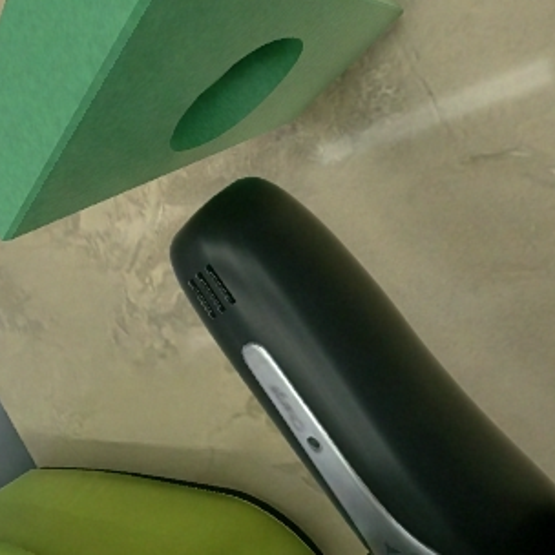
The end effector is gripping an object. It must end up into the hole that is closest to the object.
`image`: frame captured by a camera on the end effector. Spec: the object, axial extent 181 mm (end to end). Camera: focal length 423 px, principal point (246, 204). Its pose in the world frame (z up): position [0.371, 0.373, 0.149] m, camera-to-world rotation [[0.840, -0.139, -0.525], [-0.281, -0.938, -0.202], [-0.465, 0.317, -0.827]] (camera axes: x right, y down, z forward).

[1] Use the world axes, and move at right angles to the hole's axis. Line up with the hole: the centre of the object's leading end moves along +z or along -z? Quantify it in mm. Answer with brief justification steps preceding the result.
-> Move right ≈ 19.1 mm, along [0.75, 0.39, -0.53]
Move to the far side ≈ -7.0 mm, along [-0.47, -0.25, -0.85]
z: 19.1 × -0.53 + -7.0 × -0.85 = -4.2 mm
So: -z, 4.2 mm
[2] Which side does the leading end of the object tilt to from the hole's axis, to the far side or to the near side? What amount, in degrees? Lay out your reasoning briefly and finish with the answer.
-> Leading end at (205, 204)
50 mm back along its center line: (361, 383)
If it were straight, that would be at (356, 388)
The difference has a component of 1.5 px to the far side
At about 2.14 px/mm, that's 1.5 / 2.14 = 0.7 mm
Its rear end leans asin(0.7 / 50) = 1° that way, so its leading end points to the near side
So: near side, 1°
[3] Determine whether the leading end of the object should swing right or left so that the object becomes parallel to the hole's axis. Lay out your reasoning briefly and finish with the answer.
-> Leading end at (205, 204)
50 mm back along its center line: (361, 383)
If it were straight, that would be at (356, 388)
The difference has a component of 6.7 px right
At about 4.76 px/mm, that's 6.7 / 4.76 = 1.4 mm
Its rear end leans asin(1.4 / 50) = 2° that way, so its leading end points left
So: right
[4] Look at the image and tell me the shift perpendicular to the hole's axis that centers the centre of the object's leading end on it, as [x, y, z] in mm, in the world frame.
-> [17.7, 9.1, -4.2]
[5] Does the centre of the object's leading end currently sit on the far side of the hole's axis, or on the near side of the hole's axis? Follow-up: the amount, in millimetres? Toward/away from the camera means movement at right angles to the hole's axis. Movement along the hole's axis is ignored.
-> far side, 7.0 mm
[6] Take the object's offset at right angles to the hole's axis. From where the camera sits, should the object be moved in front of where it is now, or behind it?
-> in front
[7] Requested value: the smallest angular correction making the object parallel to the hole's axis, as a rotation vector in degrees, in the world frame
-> [-1, -1, -1]
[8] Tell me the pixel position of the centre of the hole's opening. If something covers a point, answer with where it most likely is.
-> (237, 98)
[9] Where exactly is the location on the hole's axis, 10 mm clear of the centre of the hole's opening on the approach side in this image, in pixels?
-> (269, 136)
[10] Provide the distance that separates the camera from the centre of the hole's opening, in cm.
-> 8.7 cm
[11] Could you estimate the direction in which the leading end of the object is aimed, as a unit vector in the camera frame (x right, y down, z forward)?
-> [-0.66, -0.75, 0.05]
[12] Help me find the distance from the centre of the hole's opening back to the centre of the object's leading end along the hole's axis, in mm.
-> 11.4 mm
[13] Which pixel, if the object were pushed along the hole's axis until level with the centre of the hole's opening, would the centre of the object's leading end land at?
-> (173, 163)
